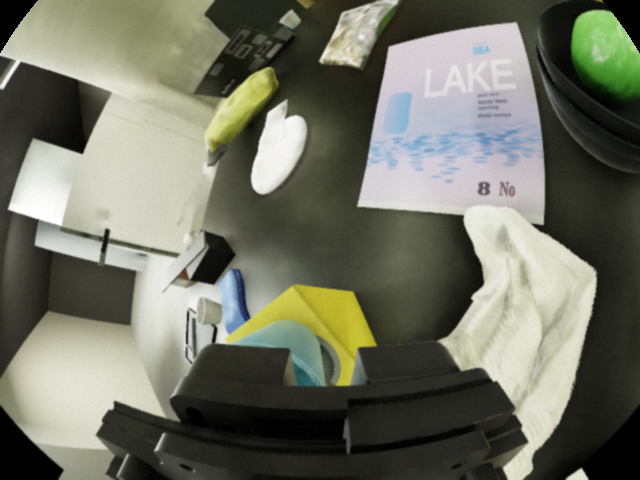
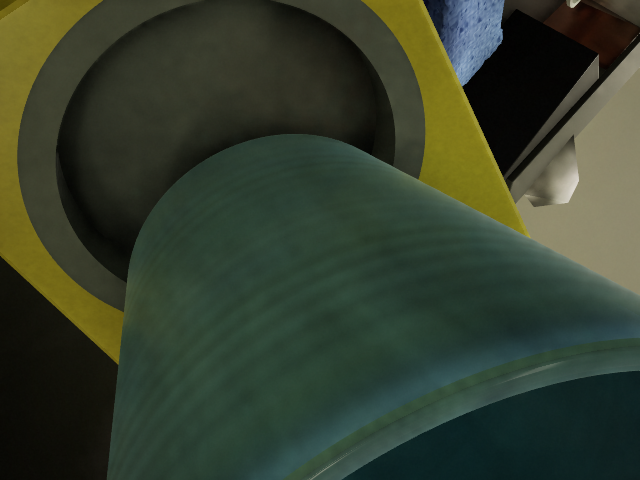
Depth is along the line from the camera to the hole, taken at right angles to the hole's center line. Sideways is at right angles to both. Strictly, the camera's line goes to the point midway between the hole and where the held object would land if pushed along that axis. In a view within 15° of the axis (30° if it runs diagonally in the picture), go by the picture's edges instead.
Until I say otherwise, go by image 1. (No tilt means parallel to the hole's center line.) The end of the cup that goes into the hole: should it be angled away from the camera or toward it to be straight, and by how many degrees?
Away from the camera, 6°
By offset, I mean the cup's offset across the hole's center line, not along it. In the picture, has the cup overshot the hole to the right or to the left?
It has overshot to the left.
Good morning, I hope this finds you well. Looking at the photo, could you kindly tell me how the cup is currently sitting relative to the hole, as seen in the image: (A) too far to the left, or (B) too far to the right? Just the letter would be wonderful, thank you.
A
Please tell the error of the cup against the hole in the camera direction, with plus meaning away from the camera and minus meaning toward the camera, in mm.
-14 mm
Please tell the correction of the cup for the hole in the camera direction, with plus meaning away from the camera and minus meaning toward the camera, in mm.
+14 mm
